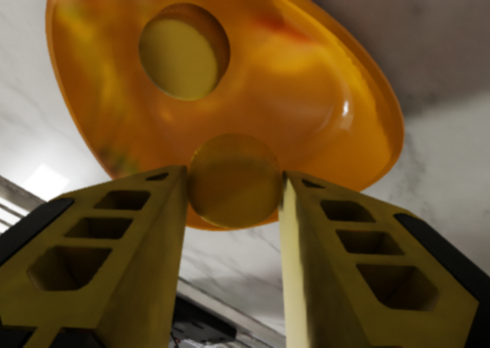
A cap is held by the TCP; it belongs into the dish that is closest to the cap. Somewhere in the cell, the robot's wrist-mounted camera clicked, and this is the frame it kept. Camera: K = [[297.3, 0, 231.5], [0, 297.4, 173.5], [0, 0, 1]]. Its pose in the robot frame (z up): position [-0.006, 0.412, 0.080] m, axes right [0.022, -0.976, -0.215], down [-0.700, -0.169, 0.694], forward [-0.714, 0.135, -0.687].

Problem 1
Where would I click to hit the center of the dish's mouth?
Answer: [210, 138]
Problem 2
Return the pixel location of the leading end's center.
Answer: [234, 173]
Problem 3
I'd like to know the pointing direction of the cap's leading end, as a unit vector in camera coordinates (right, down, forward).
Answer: [0.03, -0.57, 0.82]
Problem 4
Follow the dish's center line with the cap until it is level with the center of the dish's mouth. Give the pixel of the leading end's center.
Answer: [238, 161]
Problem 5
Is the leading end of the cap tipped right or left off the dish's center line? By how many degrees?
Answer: Left, 7°
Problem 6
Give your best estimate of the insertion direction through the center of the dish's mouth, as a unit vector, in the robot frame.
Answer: [0.00, 0.00, -1.00]
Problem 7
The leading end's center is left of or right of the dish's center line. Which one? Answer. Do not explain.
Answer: Right
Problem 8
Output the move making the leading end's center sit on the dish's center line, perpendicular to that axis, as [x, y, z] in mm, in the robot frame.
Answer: [8.3, 9.7, 0.0]
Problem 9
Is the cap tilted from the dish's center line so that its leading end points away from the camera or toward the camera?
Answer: Away
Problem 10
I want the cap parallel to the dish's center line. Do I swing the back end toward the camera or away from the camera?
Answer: Away
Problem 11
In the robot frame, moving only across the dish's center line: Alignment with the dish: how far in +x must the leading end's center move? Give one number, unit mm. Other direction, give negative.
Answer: 8
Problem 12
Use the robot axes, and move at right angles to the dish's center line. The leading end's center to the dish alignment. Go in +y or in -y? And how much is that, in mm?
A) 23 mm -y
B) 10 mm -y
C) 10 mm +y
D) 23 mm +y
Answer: C
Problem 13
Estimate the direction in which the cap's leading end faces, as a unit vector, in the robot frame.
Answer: [-0.19, 0.18, -0.96]
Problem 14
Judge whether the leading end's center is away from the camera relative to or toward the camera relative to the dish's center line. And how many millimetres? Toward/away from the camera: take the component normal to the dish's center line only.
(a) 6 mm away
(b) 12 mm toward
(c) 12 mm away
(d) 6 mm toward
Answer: a
